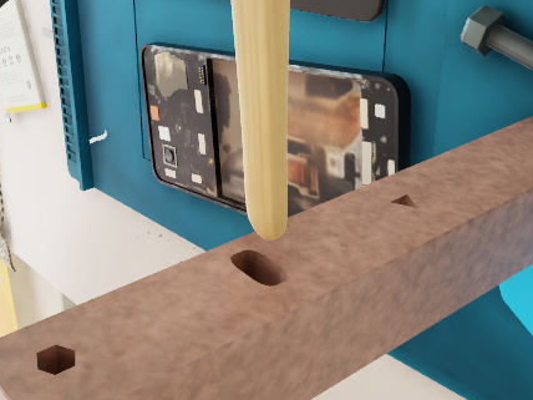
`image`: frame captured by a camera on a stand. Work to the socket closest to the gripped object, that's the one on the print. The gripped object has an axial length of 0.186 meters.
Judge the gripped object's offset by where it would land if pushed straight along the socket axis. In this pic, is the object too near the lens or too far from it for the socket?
Too far

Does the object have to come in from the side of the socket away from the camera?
Yes

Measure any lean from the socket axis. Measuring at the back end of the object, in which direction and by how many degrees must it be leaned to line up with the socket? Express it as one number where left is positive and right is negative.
-6°

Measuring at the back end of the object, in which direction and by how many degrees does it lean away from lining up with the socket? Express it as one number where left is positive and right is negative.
+6°

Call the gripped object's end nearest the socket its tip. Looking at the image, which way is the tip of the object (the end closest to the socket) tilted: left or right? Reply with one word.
right

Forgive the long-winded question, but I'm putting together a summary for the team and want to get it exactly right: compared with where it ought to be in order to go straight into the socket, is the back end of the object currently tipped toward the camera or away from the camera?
Toward

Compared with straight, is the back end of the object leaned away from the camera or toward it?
Toward the camera

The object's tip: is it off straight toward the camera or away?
Away, by 5°.

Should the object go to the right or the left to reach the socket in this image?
The left

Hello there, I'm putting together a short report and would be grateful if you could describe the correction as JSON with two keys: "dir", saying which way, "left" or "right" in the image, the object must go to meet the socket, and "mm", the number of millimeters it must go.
{"dir": "left", "mm": 1}

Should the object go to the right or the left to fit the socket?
It should go to the left.
